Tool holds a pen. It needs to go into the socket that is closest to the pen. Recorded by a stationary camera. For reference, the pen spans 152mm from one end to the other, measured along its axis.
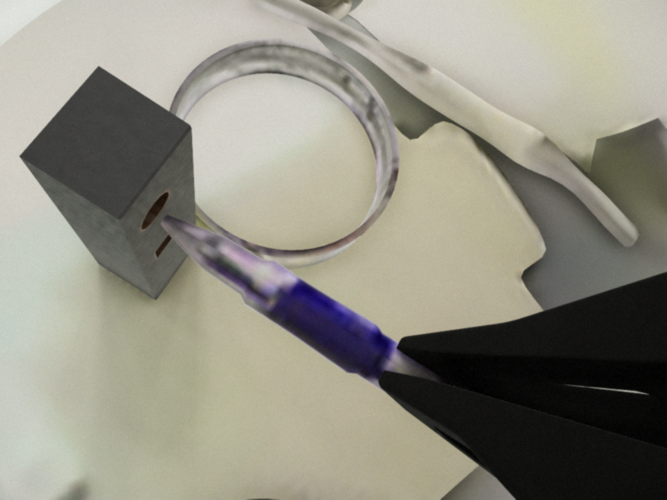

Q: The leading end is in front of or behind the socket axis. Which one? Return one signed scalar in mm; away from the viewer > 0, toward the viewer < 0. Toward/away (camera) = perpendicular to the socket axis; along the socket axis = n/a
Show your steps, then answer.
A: Leading end at (163, 220), socket at (155, 210)
Gap along the axis ≈ 2.0 mm
Pushed straight in, it lands at (156, 215)
Its miss has a component of 3.2 px away from the viewer
Scale that way ≈ 1.04 px/mm
Offset = 3.2 / 1.04 = 3.1 mm
=> 3.1

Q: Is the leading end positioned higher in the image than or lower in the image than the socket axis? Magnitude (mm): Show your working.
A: Leading end at (163, 220), socket at (155, 210)
Gap along the axis ≈ 2.0 mm
Pushed straight in, it lands at (156, 215)
Its miss has a component of 3.2 px toward the bottom of the picture
Scale that way ≈ 4.41 px/mm
Offset = 3.2 / 4.41 = 0.7 mm
=> lower, 0.7 mm
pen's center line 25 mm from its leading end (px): (255, 278)
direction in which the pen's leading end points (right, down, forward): [-0.84, -0.54, -0.04]
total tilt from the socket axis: 0 degrees
